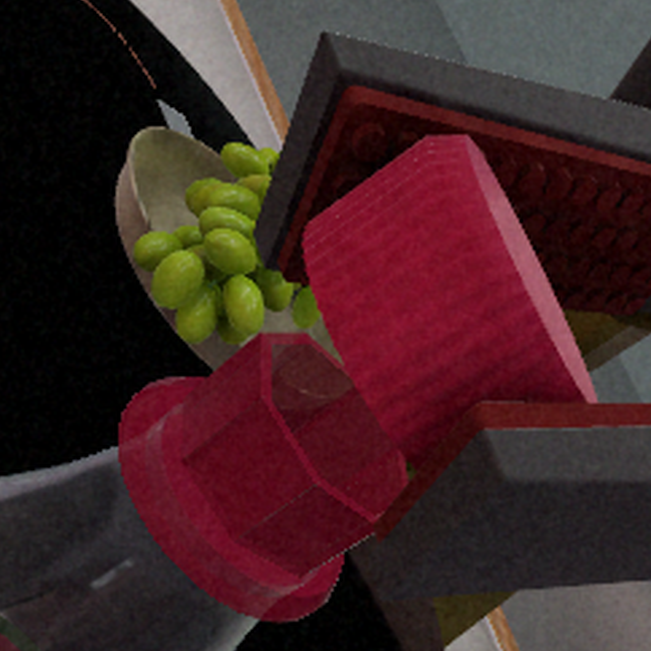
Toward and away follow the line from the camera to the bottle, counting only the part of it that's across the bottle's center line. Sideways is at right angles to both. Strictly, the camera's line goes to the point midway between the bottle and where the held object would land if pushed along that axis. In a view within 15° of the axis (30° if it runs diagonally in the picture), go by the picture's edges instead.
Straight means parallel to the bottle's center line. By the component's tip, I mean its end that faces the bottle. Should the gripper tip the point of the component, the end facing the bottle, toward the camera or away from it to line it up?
Away from it
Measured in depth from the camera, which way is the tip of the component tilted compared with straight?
Toward the camera
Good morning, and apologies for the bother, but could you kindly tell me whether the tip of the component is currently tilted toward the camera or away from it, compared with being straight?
Toward
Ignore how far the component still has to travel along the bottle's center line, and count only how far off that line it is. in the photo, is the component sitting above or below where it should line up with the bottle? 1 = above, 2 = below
1
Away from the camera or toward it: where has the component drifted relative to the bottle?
Toward it
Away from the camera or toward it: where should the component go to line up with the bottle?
Away from it
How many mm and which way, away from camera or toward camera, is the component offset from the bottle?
1.9 mm toward the camera.
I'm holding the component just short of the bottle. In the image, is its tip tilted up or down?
Up
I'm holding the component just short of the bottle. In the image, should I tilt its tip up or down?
Down
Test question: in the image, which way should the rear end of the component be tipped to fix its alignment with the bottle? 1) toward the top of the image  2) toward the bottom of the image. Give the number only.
1
